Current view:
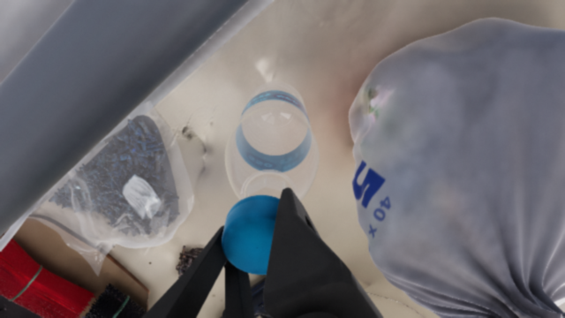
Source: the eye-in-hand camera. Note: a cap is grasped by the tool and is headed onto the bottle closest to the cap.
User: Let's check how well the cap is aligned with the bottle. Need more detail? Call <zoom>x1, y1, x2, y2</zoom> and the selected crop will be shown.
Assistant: <zoom>200, 140, 330, 270</zoom>
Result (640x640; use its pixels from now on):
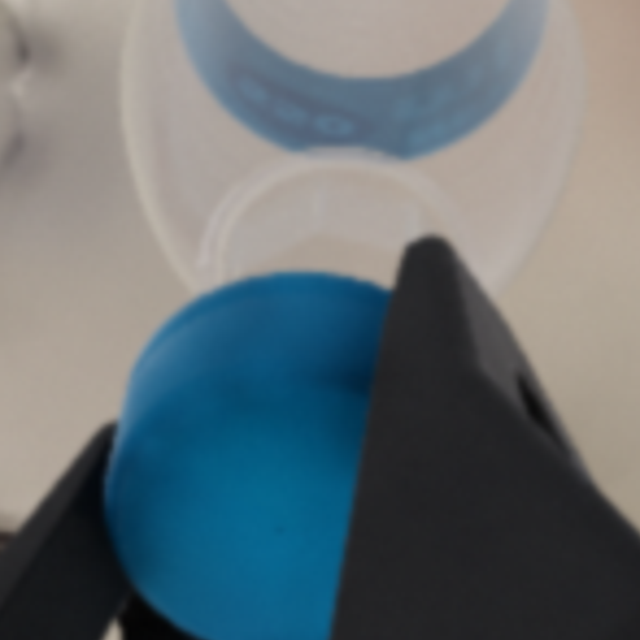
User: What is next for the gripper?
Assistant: Swing the cap's tail end 6.2° to the near side, pivoting on its leading end. Move the cap 2.1 mm right and 2.3 mm to the far side. Then guide it straight on.
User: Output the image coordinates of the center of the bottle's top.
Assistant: (336, 339)
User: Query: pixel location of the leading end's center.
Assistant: (307, 420)
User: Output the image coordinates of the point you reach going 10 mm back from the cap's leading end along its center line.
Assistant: (299, 494)
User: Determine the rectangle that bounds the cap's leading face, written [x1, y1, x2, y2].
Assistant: [126, 268, 489, 558]
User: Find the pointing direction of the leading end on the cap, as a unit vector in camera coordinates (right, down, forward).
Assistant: [0.01, -0.46, 0.89]
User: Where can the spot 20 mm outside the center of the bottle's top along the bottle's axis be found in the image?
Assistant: (328, 449)
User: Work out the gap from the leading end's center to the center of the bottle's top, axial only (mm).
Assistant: 19.2
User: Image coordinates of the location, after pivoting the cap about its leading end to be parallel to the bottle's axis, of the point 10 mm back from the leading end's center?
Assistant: (301, 483)
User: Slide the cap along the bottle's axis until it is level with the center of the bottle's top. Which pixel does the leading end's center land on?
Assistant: (317, 318)
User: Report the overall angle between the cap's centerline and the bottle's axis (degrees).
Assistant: 6.2
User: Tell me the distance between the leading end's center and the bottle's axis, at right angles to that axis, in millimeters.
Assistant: 3.1
